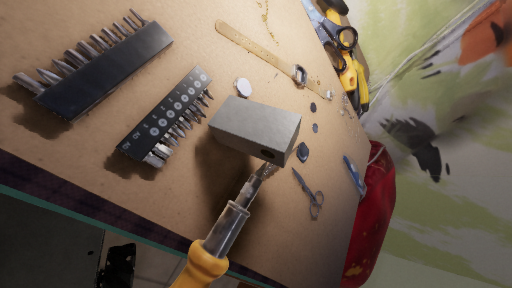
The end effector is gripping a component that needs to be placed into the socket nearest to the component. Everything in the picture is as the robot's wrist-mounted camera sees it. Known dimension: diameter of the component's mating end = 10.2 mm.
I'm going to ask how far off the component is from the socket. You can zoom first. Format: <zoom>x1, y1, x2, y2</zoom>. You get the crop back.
<zoom>210, 130, 310, 230</zoom>
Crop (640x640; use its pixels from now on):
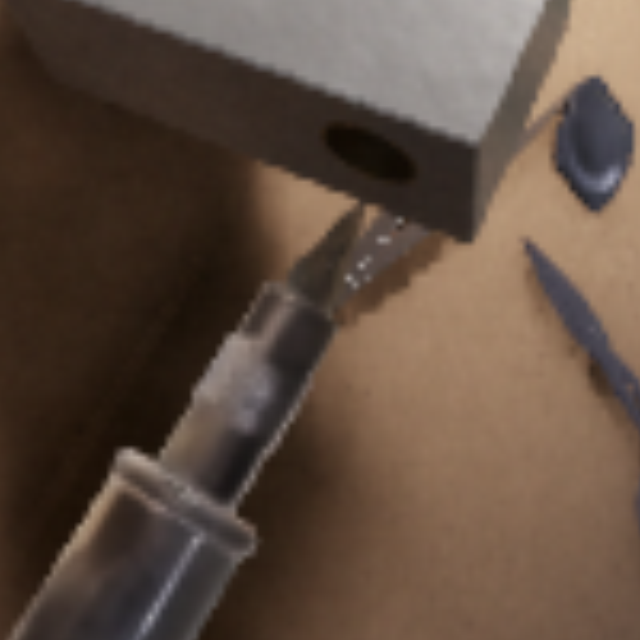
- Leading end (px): (363, 205)
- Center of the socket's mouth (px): (368, 154)
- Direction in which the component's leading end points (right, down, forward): [0.52, -0.80, 0.30]
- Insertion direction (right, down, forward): [0.44, -0.79, 0.41]
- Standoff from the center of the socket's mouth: 3 mm
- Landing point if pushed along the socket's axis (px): (374, 182)
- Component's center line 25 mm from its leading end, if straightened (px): (271, 390)
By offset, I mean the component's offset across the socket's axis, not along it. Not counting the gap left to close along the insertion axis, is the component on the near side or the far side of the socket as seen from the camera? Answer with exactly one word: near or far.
far
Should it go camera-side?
Yes.
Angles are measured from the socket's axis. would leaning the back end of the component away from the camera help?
no
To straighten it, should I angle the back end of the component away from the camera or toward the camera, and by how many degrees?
Toward the camera, 7 degrees
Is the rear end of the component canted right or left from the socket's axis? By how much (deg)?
Left, 4 degrees
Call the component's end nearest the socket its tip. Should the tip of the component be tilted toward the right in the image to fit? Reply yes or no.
no
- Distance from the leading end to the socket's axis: 8 mm
